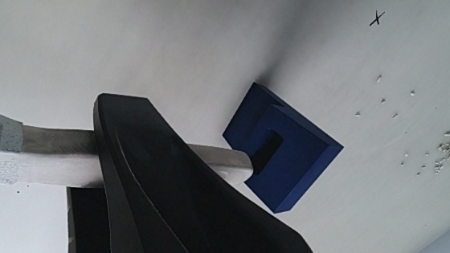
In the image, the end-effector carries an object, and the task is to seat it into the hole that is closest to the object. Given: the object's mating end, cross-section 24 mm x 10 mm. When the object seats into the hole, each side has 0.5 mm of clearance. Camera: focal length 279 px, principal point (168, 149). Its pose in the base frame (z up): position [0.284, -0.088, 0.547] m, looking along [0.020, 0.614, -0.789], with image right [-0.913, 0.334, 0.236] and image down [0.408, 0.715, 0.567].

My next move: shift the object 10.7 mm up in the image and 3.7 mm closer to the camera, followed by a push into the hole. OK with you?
No. Tilt the object's tail end 5 degrees down in the image and 3 degrees closer to the camera, pivoting on its leading end. Turn it 20 degrees counterclockwise, as seen from its tail end. Then make that move, and guide it straight in.
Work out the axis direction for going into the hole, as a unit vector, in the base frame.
[-0.68, 0.67, -0.30]
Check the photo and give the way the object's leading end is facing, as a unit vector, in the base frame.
[-0.68, 0.70, -0.20]
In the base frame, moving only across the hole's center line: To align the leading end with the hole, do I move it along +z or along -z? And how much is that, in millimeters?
3.7 mm -z
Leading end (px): (242, 173)
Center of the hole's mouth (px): (262, 152)
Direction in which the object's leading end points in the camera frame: [0.81, 0.11, 0.58]
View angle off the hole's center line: 32 degrees
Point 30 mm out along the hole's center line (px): (225, 150)
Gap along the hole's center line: 12.7 mm
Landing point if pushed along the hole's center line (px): (256, 172)
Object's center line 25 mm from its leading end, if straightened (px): (207, 174)
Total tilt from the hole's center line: 6 degrees
